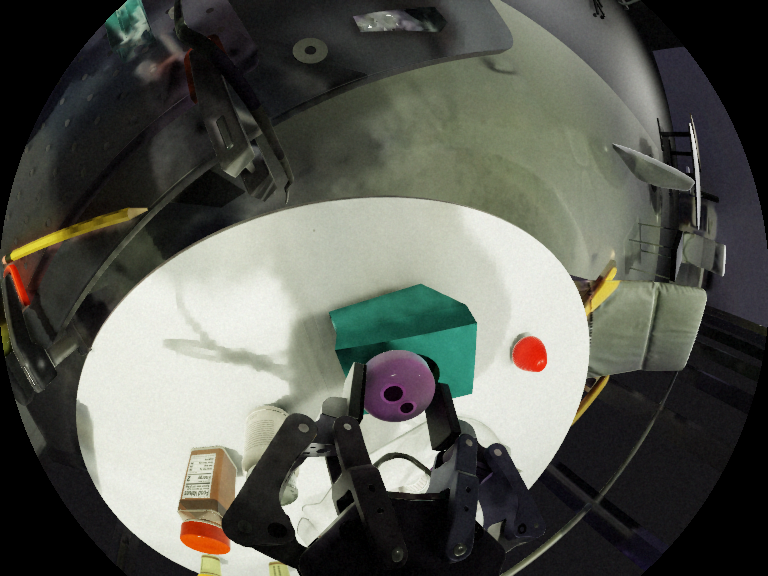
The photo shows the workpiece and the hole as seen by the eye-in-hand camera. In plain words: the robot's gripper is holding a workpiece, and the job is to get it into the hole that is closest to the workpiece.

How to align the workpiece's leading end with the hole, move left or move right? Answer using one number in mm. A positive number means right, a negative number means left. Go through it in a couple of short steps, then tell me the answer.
Leading end at [394, 381], hole at [403, 380]
Gap along the axis ≈ 13.7 mm
Pushed straight in, it lands at [392, 365]
Its miss has a component of 9.1 px left
Scale that way ≈ 1.5 px/mm
Offset = 9.1 / 1.5 = 6.1 mm
So: +6.1
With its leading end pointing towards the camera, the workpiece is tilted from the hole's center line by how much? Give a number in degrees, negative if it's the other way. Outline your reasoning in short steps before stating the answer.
If it were straight, the workpiece would be seen about 49° from end-on
It's seen about 35° from end-on
Its rear end leans 49 - 35 = 14° towards the camera, so its leading end points away from the camera
So: -14
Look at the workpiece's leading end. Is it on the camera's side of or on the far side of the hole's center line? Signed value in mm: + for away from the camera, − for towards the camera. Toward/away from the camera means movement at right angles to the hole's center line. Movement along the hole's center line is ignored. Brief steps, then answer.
Leading end at [394, 381], hole at [403, 380]
Gap along the axis ≈ 13.7 mm
Pushed straight in, it lands at [392, 365]
Its miss has a component of 16.1 px towards the camera
Scale that way ≈ 0.99 px/mm
Offset = 16.1 / 0.99 = 16.3 mm
So: -16.3
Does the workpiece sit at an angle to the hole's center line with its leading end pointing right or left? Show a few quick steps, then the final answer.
Leading end at [394, 381]
20 mm back along its center line: [399, 401]
If it were straight, that would be at [397, 407]
The difference has a component of 2.5 px right
At about 1.81 px/mm, that's 2.5 / 1.81 = 1.4 mm
Its rear end leans asin(1.4 / 20) = 4° that way, so its leading end points left
So: left
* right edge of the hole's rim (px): [439, 373]
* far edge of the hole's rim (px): [406, 401]
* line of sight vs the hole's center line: 49°
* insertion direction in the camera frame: [-0.07, -0.48, 0.88]
